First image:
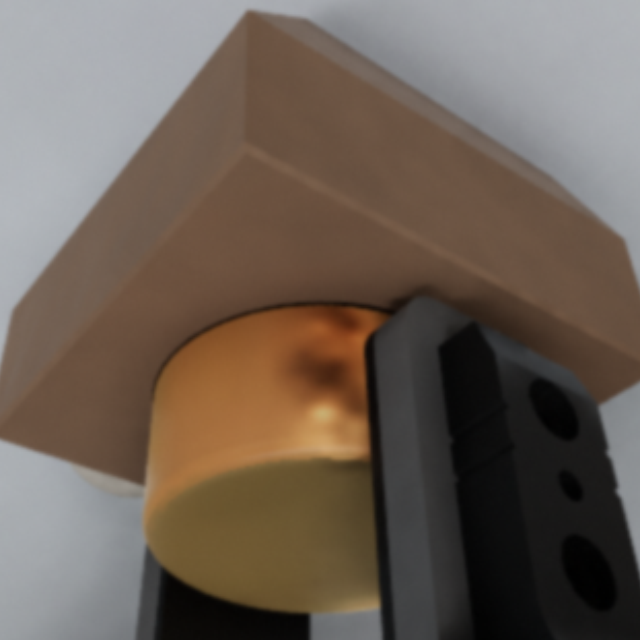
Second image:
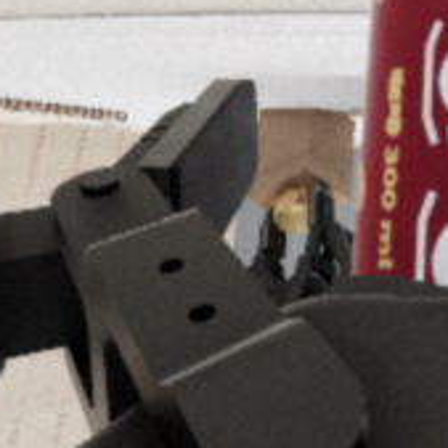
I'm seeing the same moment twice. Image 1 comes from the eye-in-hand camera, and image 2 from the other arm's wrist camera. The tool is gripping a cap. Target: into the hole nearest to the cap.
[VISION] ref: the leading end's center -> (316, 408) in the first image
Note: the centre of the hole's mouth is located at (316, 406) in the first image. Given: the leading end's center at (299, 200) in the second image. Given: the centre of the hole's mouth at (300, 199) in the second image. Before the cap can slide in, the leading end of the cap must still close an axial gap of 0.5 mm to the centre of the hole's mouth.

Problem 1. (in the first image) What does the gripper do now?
It's lined up and straight, so push it straight in.

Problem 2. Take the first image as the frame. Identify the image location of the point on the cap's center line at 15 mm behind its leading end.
(318, 517)

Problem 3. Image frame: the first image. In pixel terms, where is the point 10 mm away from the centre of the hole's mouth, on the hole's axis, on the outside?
(319, 477)

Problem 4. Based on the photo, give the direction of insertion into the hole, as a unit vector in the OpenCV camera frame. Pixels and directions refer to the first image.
[0.00, -0.77, 0.64]

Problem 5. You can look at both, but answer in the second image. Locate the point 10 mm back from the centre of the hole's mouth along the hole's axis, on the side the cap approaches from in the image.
(299, 210)

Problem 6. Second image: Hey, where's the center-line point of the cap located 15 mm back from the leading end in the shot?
(299, 216)

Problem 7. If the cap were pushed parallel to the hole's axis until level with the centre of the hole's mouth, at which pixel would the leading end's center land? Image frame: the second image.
(299, 200)

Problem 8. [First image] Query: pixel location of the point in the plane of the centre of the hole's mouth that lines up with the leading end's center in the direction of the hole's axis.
(316, 405)
